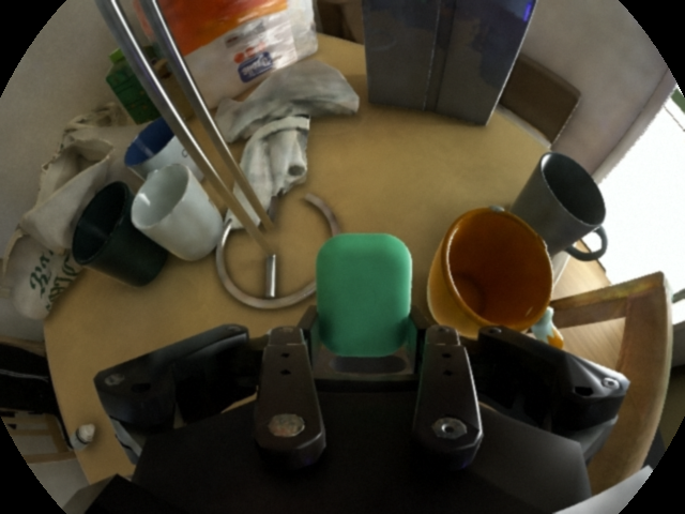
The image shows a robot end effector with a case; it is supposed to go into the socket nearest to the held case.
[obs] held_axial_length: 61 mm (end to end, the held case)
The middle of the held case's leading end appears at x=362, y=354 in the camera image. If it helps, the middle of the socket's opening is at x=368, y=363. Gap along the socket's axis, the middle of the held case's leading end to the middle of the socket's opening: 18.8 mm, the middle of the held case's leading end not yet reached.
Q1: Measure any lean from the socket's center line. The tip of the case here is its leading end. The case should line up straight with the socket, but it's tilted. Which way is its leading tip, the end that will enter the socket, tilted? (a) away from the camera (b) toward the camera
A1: a
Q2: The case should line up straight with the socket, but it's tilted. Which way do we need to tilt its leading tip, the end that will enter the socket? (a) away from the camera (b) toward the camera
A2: b
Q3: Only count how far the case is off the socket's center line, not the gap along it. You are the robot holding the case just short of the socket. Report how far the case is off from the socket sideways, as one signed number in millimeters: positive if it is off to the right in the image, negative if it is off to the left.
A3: -3.2 mm
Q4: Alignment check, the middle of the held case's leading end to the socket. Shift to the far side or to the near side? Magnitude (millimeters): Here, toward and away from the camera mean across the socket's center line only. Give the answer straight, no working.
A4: Far side, 25.7 mm
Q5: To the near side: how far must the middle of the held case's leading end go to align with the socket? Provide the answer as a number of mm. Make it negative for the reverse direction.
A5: -25.7
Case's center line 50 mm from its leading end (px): x=363, y=256
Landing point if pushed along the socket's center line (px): x=361, y=384
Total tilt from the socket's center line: 3°
